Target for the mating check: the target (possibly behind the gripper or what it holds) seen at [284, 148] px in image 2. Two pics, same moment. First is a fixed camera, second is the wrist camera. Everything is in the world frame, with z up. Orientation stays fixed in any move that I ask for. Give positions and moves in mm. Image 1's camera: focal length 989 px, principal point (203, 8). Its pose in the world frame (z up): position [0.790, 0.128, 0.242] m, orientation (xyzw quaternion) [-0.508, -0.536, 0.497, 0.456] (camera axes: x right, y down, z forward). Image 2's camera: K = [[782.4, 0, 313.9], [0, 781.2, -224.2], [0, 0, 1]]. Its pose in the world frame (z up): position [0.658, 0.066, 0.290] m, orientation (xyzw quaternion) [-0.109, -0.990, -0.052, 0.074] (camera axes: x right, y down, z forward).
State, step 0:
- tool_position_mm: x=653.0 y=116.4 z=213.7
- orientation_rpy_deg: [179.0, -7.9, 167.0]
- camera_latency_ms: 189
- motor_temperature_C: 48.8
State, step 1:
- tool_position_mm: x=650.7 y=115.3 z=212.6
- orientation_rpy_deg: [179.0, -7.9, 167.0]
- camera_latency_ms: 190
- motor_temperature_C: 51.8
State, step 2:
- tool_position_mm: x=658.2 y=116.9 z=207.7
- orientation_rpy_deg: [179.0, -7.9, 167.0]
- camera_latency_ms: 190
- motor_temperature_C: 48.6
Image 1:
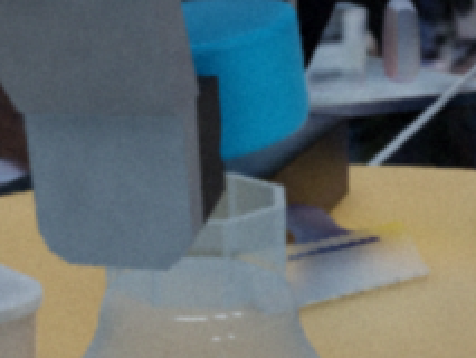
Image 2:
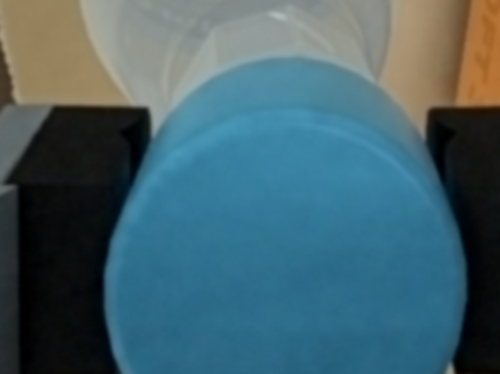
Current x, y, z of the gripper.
x=658.2 y=116.9 z=207.7

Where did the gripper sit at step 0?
x=653.0 y=116.4 z=213.7

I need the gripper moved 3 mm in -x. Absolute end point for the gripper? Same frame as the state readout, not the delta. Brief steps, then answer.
Now at x=658.2 y=116.9 z=207.7
Move by x=-3.0 y=0.0 z=0.0
x: 658.2 - 3.0 = 655.2
y: 116.9 + 0.0 = 116.9
z: 207.7 + 0.0 = 207.7
So: x=655.2 y=116.9 z=207.7

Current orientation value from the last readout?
[179.0, -7.9, 167.0]

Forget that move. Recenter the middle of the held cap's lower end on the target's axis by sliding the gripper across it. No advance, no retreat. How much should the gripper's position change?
x=-0.9 y=-0.2 z=0.0
